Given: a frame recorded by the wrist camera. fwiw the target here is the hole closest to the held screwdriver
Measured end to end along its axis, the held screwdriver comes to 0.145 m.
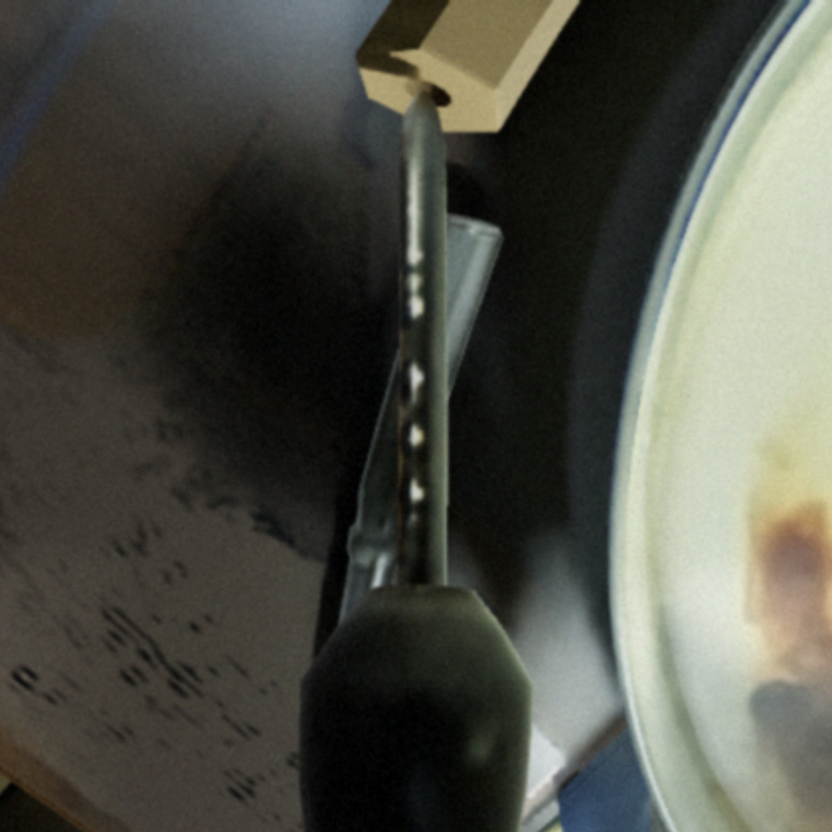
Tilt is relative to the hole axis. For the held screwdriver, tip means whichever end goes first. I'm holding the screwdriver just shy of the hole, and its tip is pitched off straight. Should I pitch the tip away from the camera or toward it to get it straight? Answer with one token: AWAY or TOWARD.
TOWARD
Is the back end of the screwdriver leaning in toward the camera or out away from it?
toward
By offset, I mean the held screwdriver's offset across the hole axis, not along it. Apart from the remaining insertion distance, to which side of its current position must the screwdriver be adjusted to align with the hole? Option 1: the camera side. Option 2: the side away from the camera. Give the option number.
2
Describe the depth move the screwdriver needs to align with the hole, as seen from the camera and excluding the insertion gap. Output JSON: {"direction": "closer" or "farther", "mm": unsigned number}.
{"direction": "farther", "mm": 3.9}
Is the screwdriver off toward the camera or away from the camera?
toward the camera
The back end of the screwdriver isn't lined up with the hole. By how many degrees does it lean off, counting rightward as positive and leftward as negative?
+20°
